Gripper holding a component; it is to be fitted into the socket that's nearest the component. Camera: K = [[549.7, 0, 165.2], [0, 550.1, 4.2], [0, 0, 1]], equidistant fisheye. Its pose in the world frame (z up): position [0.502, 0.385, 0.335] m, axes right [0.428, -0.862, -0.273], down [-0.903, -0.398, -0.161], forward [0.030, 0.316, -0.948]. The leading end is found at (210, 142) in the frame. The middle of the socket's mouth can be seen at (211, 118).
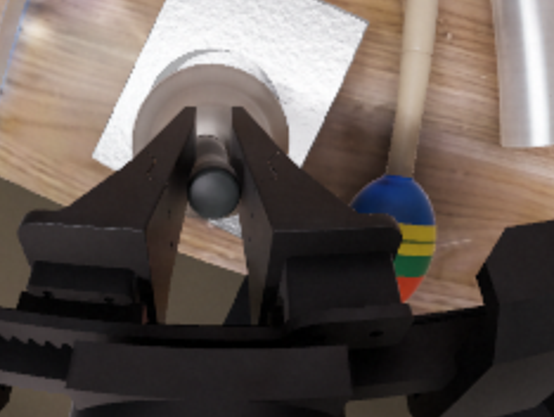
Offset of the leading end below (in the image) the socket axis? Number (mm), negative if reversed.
+10.0
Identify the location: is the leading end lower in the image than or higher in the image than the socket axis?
lower
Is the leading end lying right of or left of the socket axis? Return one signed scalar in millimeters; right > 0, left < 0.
+6.1
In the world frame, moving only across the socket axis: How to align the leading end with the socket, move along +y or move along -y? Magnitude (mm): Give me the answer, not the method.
9.9 mm +y
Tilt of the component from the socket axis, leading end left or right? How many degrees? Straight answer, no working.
12 degrees left
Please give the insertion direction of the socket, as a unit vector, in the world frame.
[0.00, 0.00, -1.00]
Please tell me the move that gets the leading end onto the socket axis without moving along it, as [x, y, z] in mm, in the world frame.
[6.3, 9.9, 0.0]
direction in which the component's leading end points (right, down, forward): [0.08, 0.15, 0.99]
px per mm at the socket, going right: 1.8
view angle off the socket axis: 11 degrees
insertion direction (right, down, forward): [0.27, 0.16, 0.95]
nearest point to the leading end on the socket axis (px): (197, 121)
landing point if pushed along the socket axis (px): (222, 137)
